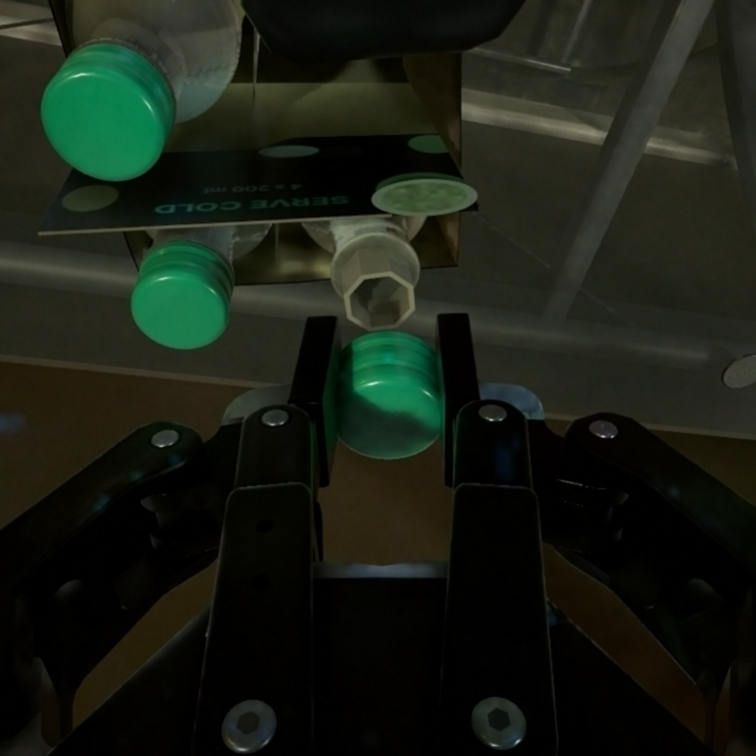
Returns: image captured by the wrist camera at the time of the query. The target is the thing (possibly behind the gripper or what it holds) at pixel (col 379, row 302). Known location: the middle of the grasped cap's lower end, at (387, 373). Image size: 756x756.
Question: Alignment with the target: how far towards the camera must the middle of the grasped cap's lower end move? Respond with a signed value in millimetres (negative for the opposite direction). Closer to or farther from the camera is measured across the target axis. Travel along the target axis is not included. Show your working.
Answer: Leading end at (387, 373), target at (379, 302)
Gap along the axis ≈ 33.0 mm
Pushed straight on, it lands at (375, 293)
Its miss has a component of 9.3 px nearer to the camera
Scale that way ≈ 3.02 px/mm
Offset = 9.3 / 3.02 = 3.1 mm
Final answer: -3.1
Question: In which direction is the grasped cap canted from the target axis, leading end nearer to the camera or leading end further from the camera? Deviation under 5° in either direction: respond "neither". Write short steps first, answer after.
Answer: If it were straight, the grasped cap would be seen about 41° from end-on
It's seen about 41° from end-on
Its rear end leans 41 - 41 = 0°
Final answer: neither
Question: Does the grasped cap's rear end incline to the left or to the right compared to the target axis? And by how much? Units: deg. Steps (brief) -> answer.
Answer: Leading end at (387, 373)
10 mm back along its center line: (387, 402)
If it were straight, that would be at (392, 402)
The difference has a component of 4.4 px to the left
At about 4.47 px/mm, that's 4.4 / 4.47 = 1.0 mm
Its rear end leans asin(1.0 / 10) = 6° that way, so its leading end points to the right
Final answer: left, 6°
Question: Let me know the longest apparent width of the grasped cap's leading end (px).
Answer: 109 px
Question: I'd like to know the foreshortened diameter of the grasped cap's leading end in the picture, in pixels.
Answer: 82 px
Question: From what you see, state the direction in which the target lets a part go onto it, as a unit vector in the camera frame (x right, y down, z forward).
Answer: [-0.09, -0.66, 0.75]
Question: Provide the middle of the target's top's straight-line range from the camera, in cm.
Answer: 18.7 cm
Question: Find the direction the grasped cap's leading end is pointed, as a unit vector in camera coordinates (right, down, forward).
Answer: [0.01, -0.66, 0.75]
